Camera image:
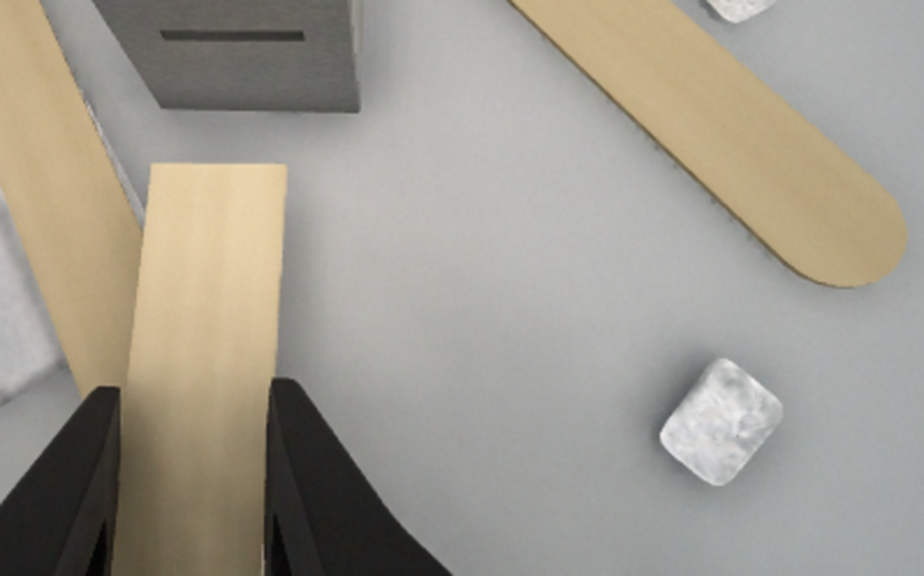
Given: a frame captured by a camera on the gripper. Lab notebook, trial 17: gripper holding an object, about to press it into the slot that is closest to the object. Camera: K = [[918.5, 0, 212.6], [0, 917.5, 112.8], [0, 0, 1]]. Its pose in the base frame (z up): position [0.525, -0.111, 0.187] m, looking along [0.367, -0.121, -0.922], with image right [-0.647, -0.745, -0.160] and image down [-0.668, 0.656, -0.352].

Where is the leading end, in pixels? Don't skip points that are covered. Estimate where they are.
(218, 165)

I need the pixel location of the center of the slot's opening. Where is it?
(231, 36)

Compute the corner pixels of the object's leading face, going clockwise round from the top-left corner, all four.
(151, 163), (285, 164), (287, 167), (155, 166)

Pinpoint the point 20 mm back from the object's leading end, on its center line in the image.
(206, 311)

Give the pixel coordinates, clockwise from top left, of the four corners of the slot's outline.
(159, 30), (303, 31), (305, 41), (164, 40)

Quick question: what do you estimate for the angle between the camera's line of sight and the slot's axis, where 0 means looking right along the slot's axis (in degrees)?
65

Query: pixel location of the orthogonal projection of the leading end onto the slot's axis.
(220, 161)

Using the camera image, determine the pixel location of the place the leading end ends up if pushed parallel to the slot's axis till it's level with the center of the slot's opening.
(229, 40)

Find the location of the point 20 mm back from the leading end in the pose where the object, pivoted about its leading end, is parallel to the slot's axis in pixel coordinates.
(205, 311)

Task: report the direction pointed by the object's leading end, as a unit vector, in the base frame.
[0.70, -0.72, 0.00]

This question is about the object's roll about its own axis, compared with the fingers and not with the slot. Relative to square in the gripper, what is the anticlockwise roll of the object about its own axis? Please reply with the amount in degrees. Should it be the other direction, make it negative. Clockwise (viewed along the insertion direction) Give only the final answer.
15

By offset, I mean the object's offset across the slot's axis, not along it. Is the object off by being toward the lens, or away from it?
Away from the lens, 1.7 mm.

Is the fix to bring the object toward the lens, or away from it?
Toward the lens, 1.7 mm.

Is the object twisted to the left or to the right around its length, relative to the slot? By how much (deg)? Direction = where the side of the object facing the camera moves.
4 degrees left

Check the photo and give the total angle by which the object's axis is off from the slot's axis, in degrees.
0
